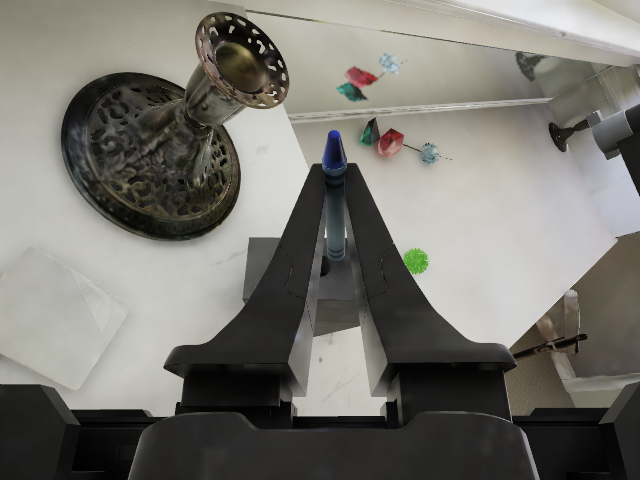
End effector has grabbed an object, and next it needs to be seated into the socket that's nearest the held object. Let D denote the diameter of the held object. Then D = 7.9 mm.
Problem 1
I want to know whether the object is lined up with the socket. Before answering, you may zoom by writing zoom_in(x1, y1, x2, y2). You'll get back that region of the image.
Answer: zoom_in(290, 210, 390, 310)
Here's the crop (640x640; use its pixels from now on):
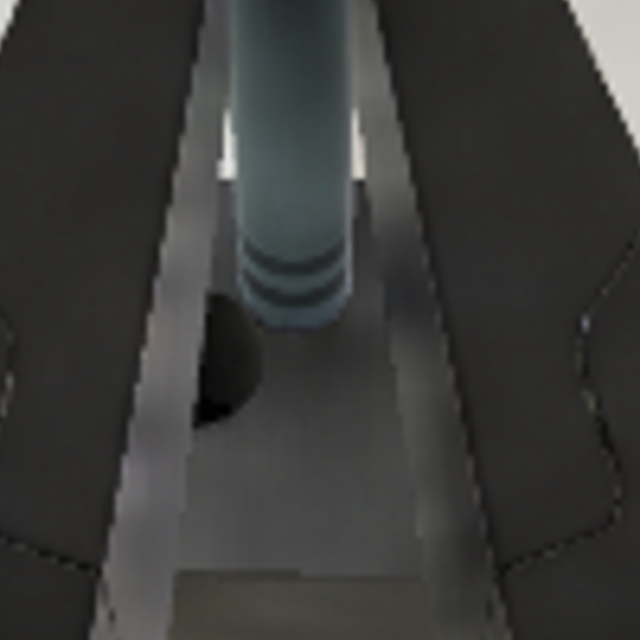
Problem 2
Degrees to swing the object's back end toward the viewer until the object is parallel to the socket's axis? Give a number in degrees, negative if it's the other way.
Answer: 0
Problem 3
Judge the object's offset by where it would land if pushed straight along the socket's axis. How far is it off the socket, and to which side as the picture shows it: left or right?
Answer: 8.0 mm to the right
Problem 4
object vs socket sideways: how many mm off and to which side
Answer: 8.0 mm, right
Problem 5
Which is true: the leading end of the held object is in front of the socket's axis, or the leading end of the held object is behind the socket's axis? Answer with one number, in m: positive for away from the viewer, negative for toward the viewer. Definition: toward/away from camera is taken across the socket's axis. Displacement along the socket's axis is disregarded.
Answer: 0.0022
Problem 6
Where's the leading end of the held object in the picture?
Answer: [295, 291]
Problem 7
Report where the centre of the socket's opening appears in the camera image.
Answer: [189, 356]
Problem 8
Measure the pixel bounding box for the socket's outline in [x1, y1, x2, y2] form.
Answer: [113, 287, 265, 427]
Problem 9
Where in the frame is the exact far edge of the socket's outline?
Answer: [184, 287]
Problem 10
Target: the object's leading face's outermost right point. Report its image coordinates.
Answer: [347, 288]
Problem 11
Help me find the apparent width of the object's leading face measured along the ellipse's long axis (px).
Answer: 104 px
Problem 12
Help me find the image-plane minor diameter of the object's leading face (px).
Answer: 93 px
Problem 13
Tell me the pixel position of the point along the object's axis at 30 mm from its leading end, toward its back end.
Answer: [292, 87]
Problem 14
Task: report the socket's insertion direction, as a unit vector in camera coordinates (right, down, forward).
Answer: [0.04, 0.45, 0.89]
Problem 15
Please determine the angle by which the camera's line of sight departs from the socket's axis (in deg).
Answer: 24°
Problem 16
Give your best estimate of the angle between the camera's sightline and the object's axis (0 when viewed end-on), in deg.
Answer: 25°
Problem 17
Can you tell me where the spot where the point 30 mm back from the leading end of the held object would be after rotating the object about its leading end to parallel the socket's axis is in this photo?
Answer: [289, 88]
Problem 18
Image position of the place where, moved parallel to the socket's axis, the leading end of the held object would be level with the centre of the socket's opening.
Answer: [296, 321]
